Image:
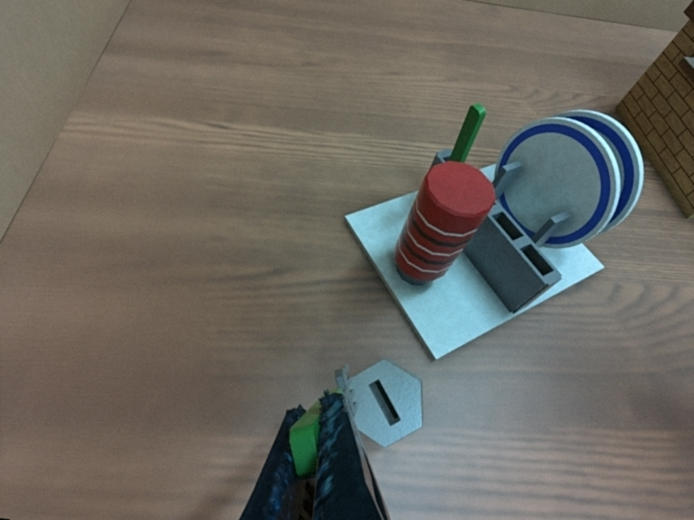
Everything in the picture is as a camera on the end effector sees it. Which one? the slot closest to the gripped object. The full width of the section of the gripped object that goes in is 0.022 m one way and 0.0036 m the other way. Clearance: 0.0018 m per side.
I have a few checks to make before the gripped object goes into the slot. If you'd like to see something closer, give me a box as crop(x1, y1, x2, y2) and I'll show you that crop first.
crop(300, 310, 450, 460)
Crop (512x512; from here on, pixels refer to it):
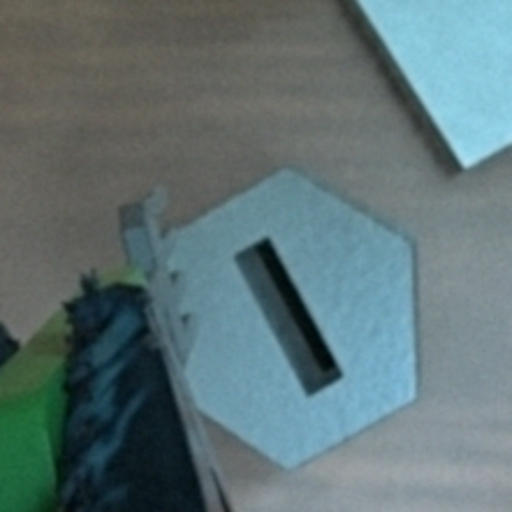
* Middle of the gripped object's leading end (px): (171, 256)
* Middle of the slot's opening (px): (287, 315)
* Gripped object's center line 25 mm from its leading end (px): (154, 282)
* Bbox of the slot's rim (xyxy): [231, 234, 345, 398]
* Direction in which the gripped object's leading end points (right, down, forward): [0.10, 0.18, 0.98]
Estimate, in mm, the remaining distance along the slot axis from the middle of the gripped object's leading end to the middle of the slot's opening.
Hard to tell when looking along the axis: about 7 to 32 mm. A look from the side would settle it.
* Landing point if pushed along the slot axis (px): (204, 245)
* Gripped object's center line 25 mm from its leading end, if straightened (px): (135, 267)
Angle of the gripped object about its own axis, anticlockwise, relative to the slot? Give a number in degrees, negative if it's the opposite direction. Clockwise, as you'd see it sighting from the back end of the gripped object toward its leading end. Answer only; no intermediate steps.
-15
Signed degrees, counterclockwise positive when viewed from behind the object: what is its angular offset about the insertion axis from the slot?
-15
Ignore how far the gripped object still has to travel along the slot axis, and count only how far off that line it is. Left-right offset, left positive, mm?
14 mm
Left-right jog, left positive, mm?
-14 mm
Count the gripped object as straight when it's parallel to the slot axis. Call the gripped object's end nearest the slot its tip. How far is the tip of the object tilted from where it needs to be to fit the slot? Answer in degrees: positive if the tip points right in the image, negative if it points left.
-6°
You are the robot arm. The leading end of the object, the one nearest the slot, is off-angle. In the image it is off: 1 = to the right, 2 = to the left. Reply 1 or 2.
2
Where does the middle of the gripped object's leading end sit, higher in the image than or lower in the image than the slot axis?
Higher
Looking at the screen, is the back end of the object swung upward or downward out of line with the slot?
downward
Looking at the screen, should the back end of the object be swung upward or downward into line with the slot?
upward
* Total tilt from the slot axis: 7°
